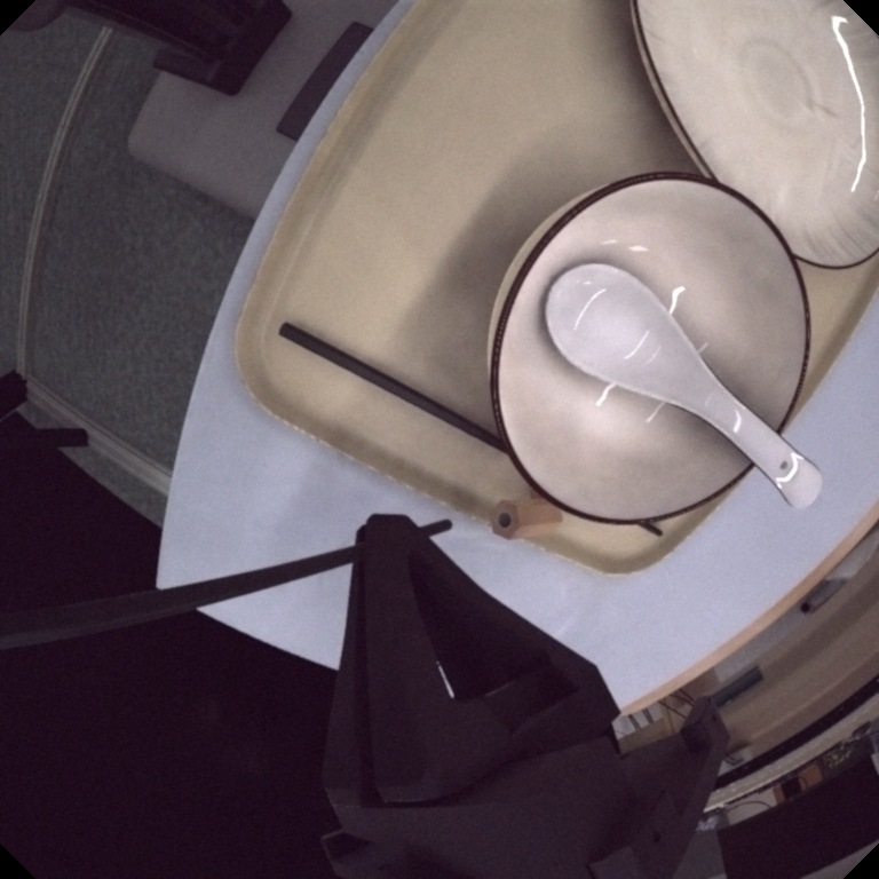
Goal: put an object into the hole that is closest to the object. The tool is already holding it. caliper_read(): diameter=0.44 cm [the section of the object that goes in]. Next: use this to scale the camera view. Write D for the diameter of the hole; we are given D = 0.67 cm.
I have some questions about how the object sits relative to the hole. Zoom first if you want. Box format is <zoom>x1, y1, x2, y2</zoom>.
<zoom>400, 450, 530, 580</zoom>
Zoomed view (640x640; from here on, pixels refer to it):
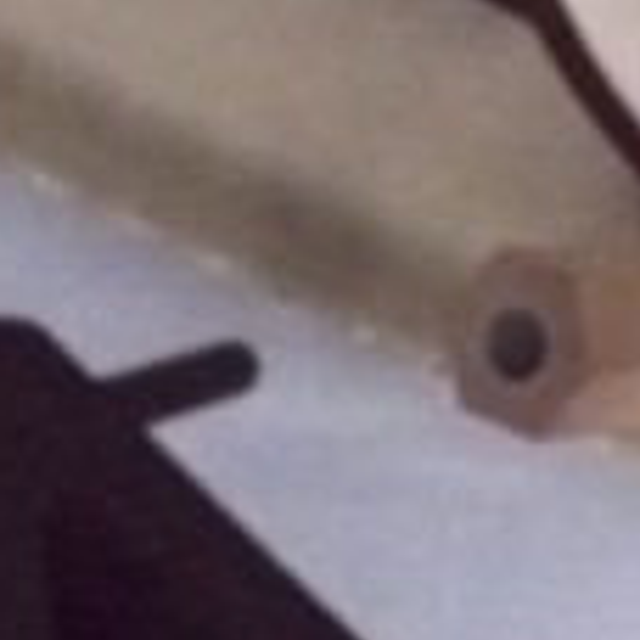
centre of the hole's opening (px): (516,344)
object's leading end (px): (243,364)
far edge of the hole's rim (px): (484,347)
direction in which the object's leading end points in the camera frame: [0.60, -0.03, 0.80]
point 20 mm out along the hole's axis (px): (361,357)
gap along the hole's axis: 33.1 mm
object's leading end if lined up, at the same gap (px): (243,365)
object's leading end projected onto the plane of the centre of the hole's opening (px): (515,343)
